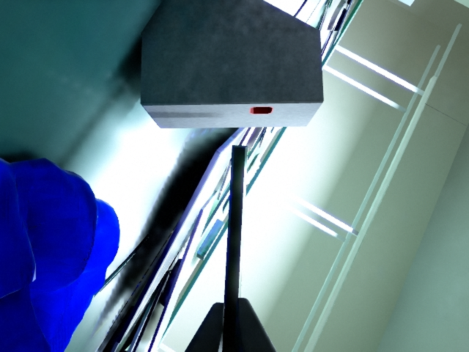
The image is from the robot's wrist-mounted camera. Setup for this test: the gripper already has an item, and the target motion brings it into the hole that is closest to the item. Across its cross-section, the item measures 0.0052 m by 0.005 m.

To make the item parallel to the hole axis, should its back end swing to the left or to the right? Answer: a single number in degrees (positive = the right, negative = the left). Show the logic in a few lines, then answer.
Leading end at [240, 146]
50 mm back along its center line: [232, 302]
If it were straight, that would be at [242, 302]
The difference has a component of 9.8 px to the left
At about 3.18 px/mm, that's 9.8 / 3.18 = 3.1 mm
Its back end leans asin(3.1 / 50) = 4° that way, so its leading end points to the right
So: 4
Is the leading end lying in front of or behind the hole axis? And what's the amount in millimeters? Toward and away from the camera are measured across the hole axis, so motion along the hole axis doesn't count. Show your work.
Leading end at [240, 146], hole at [261, 110]
Gap along the axis ≈ 11.1 mm
Pushed straight in, it lands at [239, 114]
Its miss has a component of 3.5 px away from the viewer
Scale that way ≈ 0.96 px/mm
Offset = 3.5 / 0.96 = 3.6 mm
So: 3.6 mm behind
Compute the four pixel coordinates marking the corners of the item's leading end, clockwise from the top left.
[231, 144], [247, 145], [247, 148], [232, 147]
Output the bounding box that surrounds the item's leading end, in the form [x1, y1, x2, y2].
[231, 144, 247, 148]
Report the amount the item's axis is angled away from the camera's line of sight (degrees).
77
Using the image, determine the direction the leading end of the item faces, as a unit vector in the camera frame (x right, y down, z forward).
[0.05, -0.99, 0.14]
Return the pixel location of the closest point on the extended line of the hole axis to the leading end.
[262, 143]
